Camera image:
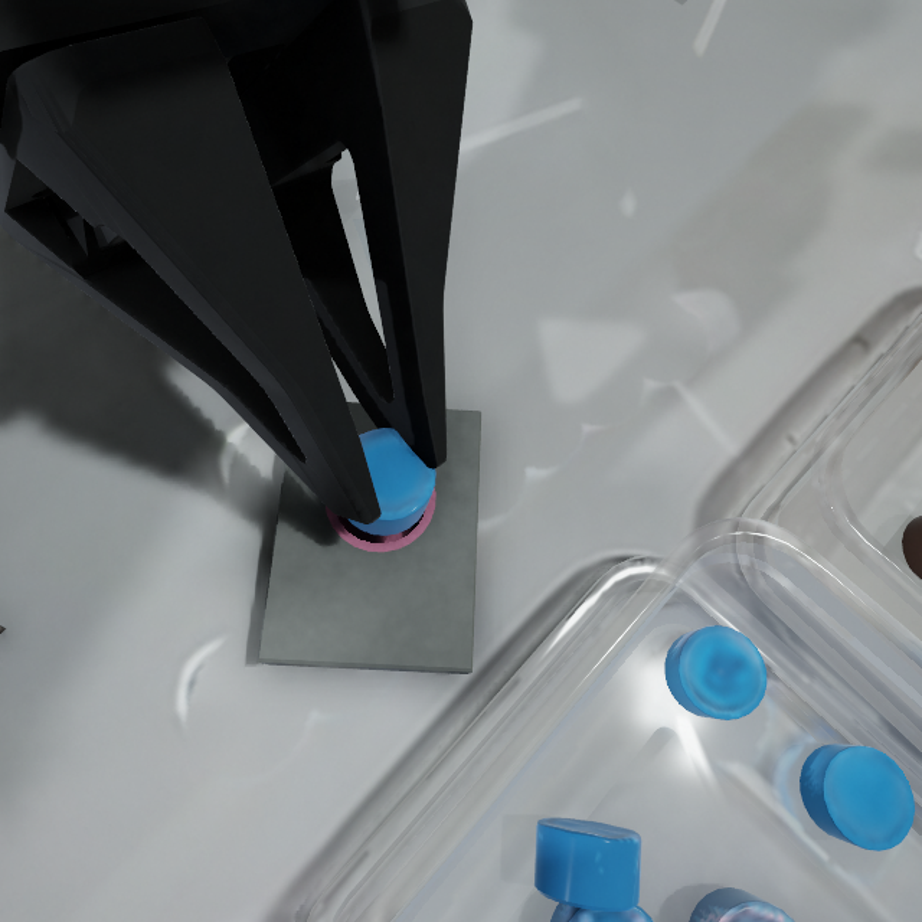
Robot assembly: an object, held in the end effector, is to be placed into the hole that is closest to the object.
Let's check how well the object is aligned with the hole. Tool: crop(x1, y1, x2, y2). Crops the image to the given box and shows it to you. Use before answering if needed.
crop(290, 430, 470, 610)
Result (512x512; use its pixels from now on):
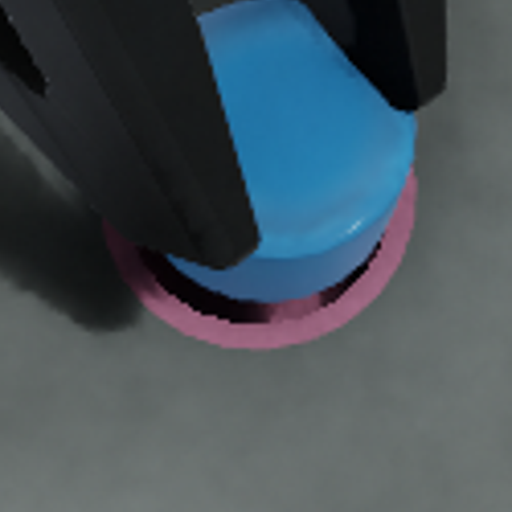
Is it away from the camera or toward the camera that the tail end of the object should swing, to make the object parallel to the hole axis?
toward
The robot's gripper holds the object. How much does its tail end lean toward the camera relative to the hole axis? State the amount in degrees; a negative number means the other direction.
-4
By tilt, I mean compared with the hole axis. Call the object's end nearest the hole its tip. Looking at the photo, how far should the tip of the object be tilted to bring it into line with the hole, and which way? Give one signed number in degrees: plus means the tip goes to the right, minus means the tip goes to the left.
6°
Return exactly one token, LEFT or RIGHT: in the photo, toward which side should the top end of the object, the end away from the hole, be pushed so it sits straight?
LEFT
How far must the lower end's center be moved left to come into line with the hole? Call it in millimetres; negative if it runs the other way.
0.6
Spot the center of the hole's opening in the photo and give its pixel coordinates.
(259,193)
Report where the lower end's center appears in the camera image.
(266,181)
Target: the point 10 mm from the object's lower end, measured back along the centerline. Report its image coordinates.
(275,130)
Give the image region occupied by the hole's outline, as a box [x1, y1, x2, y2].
[124, 69, 391, 324]
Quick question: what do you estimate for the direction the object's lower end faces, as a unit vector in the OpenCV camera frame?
[-0.17, 0.40, 0.90]
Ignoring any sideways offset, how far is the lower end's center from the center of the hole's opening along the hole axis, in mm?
2.8 mm
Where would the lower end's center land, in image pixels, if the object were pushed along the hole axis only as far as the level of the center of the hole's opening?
(267,192)
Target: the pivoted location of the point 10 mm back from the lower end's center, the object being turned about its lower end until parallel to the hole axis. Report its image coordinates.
(262,140)
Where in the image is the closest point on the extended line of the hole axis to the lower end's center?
(257,183)
